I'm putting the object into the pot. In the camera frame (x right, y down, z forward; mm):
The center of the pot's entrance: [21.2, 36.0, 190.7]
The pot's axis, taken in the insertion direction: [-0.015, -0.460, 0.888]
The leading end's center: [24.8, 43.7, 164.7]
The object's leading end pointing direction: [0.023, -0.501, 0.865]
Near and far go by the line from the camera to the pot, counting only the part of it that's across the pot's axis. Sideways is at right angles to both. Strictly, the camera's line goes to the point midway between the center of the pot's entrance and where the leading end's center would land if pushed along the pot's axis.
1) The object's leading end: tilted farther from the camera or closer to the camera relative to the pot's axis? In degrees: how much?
closer, 2°
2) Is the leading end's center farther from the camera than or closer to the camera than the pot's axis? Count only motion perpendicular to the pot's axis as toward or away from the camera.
closer
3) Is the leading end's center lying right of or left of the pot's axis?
right
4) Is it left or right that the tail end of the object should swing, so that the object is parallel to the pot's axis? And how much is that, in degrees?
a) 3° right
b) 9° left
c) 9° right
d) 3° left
a
